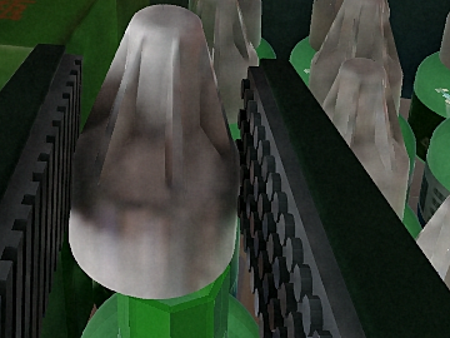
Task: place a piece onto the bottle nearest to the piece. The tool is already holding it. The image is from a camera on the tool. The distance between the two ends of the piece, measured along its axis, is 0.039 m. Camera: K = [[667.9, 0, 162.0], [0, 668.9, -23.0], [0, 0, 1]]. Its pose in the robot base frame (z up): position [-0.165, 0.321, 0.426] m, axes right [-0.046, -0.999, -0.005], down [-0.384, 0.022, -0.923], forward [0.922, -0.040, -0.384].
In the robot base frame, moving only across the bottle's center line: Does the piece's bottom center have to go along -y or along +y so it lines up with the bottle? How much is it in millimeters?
4.1 mm -y
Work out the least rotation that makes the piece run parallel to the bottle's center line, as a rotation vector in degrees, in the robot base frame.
[-4, -1, 0]
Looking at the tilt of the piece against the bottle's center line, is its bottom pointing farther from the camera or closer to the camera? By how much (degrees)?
1° closer
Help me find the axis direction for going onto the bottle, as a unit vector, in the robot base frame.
[0.00, 0.00, -1.00]
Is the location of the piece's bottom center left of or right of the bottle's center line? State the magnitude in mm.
3.6 mm left
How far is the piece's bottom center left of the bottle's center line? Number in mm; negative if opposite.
3.6
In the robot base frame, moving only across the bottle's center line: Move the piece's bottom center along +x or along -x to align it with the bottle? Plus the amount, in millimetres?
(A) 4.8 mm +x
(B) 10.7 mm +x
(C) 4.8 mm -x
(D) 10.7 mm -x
B
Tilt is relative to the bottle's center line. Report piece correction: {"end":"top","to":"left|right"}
{"end":"top","to":"left"}
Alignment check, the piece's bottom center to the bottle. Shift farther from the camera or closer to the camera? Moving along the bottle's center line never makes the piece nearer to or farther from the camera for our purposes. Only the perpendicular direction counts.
Farther
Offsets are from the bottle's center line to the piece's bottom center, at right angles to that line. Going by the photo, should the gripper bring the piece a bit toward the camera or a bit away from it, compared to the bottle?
A bit away from the camera, 10.9 mm.
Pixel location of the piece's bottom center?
(152, 232)
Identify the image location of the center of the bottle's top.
(172, 265)
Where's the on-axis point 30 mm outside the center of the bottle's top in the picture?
(173, 132)
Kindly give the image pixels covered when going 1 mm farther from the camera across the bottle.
4.1
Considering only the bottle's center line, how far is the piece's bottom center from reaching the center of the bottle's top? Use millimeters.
18.2 mm
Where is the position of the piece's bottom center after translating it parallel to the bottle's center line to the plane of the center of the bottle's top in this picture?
(153, 314)
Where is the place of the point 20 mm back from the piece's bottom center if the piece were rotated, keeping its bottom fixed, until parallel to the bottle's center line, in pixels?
(150, 130)
